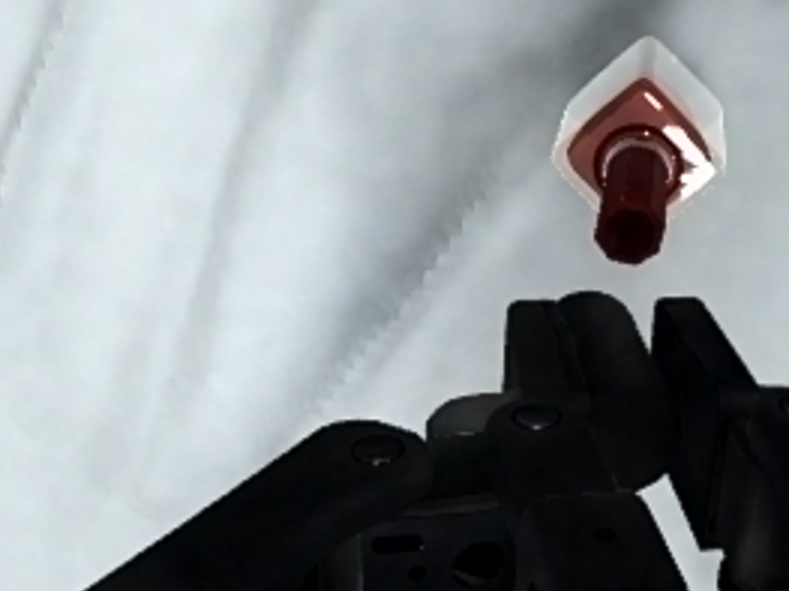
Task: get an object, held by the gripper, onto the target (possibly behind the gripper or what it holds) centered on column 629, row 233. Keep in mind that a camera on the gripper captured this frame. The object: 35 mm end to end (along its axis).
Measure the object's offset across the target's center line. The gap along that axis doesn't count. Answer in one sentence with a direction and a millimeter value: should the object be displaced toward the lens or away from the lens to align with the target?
It should be displaced 9 mm toward the lens.

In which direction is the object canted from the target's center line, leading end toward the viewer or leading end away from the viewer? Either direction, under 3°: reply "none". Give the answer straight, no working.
away

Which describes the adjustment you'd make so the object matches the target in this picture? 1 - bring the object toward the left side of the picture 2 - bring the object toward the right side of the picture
2

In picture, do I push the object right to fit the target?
Yes

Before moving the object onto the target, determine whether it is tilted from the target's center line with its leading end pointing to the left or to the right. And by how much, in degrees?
left, 13.7°

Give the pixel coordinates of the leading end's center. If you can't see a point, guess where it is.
[584, 338]

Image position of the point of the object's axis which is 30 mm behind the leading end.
[618, 427]

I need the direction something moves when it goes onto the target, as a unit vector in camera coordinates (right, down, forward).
[0.26, -0.33, 0.91]

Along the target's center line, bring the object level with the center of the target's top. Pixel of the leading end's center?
[596, 276]
